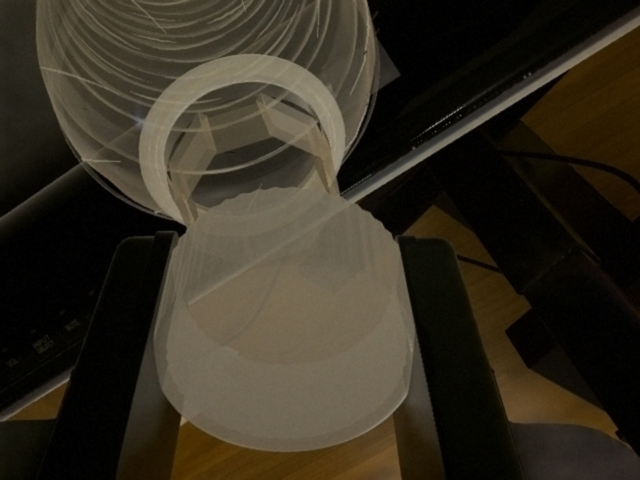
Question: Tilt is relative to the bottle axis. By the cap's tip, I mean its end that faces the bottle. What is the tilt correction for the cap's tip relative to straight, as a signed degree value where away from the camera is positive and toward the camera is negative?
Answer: -8°
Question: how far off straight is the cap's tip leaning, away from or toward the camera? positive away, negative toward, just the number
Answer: +8°
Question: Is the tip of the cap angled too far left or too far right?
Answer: Too far right
